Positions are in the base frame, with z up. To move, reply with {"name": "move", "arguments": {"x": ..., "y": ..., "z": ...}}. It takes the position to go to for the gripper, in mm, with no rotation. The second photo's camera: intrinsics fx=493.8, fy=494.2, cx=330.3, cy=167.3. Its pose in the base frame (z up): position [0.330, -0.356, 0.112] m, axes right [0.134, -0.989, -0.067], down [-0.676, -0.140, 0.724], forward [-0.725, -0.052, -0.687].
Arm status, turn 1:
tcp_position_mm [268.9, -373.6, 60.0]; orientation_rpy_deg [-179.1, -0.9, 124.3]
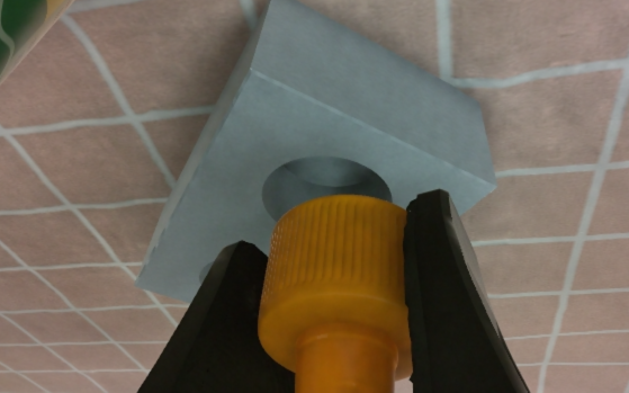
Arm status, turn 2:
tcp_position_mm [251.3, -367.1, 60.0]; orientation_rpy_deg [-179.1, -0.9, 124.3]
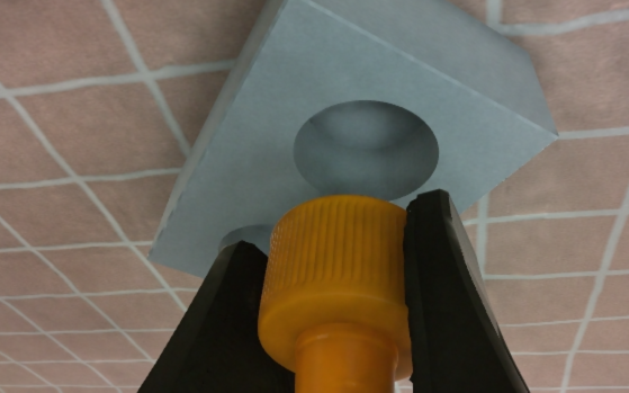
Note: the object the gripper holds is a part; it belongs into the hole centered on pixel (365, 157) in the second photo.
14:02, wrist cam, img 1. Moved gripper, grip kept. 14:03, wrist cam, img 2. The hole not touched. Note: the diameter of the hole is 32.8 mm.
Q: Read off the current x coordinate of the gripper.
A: 251.3 mm

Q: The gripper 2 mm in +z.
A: {"name": "move", "arguments": {"x": 251.3, "y": -367.1, "z": 62.0}}

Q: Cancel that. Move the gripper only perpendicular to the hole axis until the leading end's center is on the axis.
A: {"name": "move", "arguments": {"x": 251.9, "y": -369.1, "z": 60.0}}

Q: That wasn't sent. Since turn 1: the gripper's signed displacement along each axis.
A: [-17.6, 6.5, 0.0]
